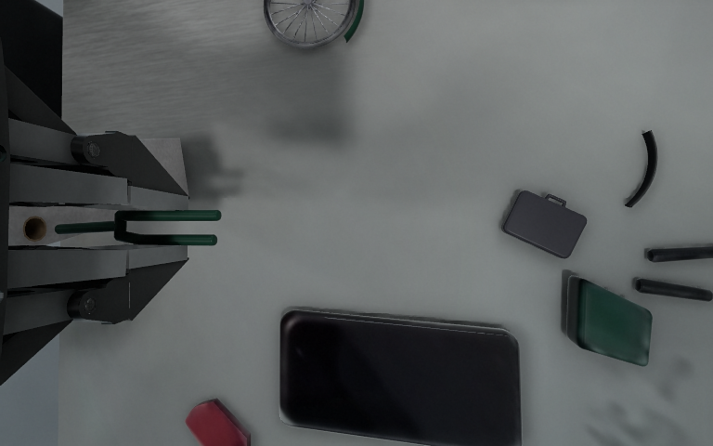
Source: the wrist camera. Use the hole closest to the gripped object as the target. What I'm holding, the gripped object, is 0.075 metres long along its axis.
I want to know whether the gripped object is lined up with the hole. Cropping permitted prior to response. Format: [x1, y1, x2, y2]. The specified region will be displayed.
[0, 150, 150, 300]
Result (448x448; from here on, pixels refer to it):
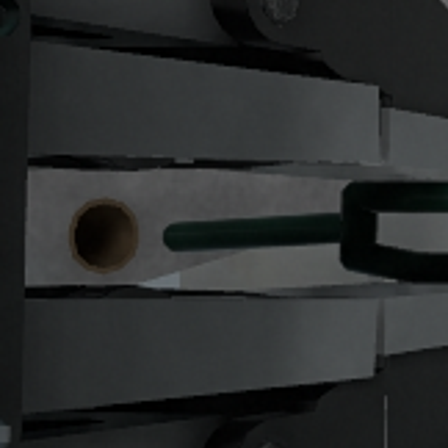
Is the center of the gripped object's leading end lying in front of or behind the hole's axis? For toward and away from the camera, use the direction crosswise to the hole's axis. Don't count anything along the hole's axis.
In front
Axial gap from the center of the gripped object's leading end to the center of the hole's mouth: 13.1 mm
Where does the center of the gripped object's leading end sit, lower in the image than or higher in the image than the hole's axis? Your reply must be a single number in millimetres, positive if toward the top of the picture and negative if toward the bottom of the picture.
-0.3
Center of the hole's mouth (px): (104, 235)
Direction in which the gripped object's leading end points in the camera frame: [-0.99, 0.01, 0.16]
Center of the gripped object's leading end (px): (172, 237)
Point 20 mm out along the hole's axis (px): (224, 234)
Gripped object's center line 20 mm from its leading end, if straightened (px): (295, 235)
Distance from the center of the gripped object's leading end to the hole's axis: 1.6 mm
